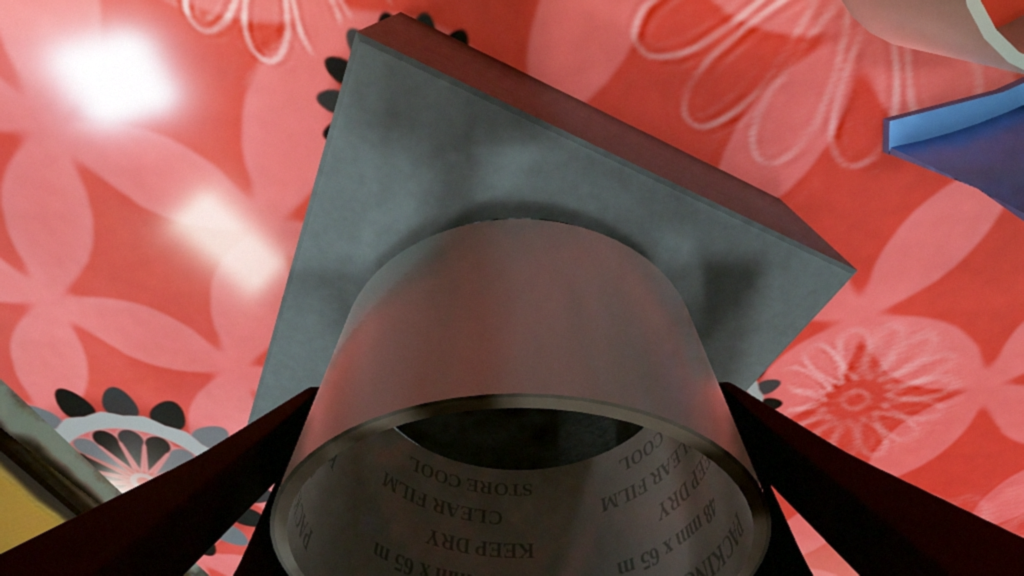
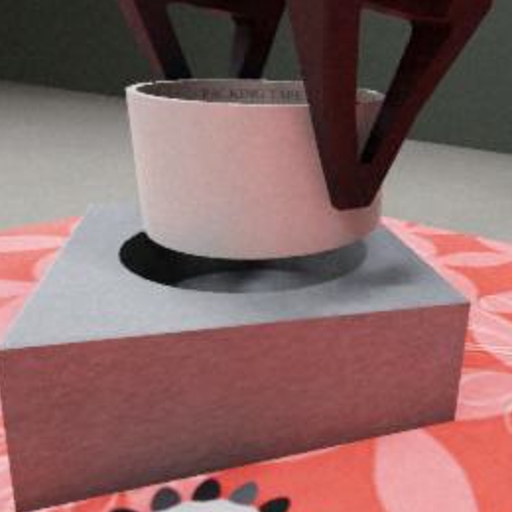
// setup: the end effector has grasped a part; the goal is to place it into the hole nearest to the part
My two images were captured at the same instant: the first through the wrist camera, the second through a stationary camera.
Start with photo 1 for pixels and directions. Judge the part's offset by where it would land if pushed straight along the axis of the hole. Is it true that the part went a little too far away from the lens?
No
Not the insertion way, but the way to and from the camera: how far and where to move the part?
7.0 mm farther from the camera
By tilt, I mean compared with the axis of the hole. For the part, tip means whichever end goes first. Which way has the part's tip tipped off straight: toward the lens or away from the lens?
Toward the lens, by 5°.
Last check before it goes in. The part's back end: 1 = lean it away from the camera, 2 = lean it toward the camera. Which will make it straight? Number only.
2
